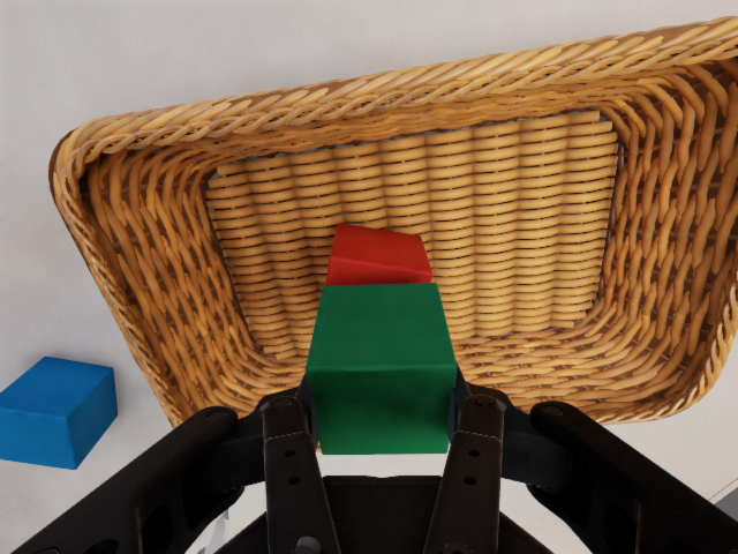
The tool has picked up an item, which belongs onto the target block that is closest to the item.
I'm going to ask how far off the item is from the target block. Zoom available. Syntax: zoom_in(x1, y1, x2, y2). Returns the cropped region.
zoom_in(290, 220, 570, 500)
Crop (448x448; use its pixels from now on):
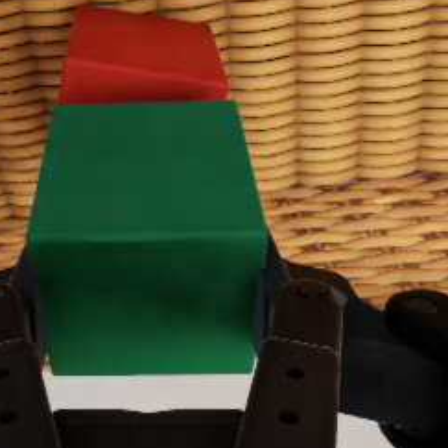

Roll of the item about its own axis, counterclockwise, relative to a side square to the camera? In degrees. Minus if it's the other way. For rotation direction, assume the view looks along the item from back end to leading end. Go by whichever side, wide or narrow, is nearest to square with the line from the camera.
1

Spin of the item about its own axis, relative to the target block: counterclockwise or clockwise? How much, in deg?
12° counterclockwise

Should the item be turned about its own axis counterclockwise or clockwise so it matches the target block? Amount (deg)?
12° clockwise

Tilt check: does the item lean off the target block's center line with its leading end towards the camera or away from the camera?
towards

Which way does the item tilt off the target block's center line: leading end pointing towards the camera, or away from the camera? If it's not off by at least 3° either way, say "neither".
towards

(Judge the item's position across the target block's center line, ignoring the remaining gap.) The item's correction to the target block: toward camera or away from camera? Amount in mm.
Toward camera, 2.4 mm.

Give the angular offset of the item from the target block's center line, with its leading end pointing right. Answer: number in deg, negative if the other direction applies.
1

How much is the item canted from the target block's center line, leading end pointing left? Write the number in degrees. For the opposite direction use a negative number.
-1
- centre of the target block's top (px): x=133, y=143
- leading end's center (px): x=147, y=169
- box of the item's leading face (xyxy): [52, 97, 236, 230]
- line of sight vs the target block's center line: 32°
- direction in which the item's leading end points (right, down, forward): [0.02, -0.54, 0.84]
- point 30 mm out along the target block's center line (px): x=134, y=203
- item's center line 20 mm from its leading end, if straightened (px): x=149, y=212
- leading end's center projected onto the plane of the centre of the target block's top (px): x=146, y=149
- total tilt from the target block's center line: 6°
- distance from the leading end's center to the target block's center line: 4.4 mm
